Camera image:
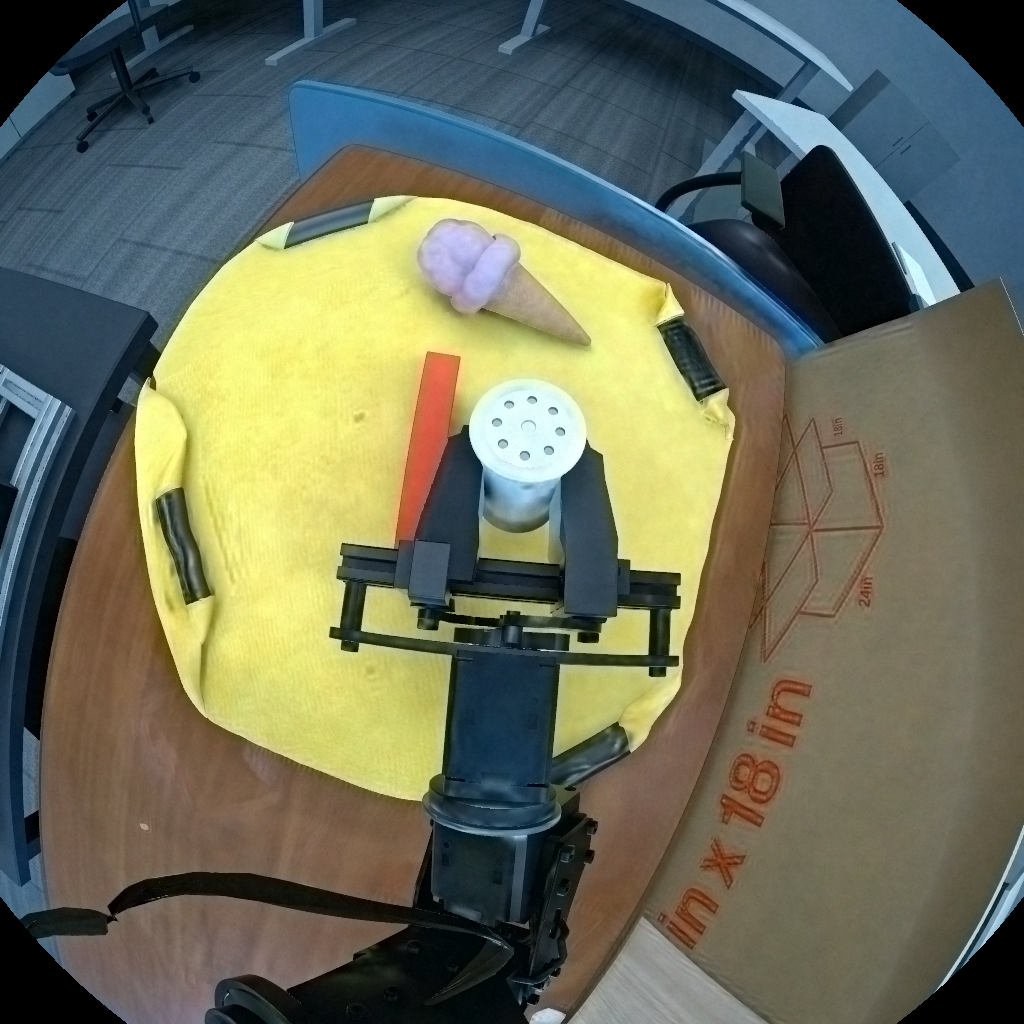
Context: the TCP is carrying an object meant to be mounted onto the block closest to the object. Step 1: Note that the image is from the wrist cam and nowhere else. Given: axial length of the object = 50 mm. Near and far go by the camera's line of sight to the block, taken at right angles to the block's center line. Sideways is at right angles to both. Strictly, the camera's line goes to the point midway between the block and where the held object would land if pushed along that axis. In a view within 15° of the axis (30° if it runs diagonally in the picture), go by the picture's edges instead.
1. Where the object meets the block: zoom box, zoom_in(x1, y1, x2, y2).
zoom_in(240, 280, 780, 820)
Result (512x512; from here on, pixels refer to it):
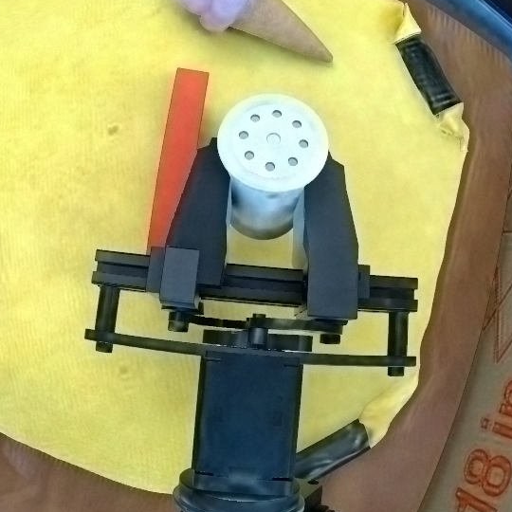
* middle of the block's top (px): (176, 169)
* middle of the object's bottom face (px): (262, 201)
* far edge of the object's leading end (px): (280, 168)
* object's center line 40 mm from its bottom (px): (270, 155)
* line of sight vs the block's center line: 16°
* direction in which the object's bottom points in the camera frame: [-0.05, 0.29, 0.96]
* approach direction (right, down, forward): [-0.22, 0.16, 0.96]
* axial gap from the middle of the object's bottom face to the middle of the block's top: 3 mm
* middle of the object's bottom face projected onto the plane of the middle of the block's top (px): (260, 203)

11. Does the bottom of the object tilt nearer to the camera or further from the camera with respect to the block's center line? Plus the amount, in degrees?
nearer, 2°

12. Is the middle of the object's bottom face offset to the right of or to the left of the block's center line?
right

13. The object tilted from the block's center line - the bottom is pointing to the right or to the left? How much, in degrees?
right, 12°

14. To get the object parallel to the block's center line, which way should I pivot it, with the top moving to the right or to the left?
right
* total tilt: 12°
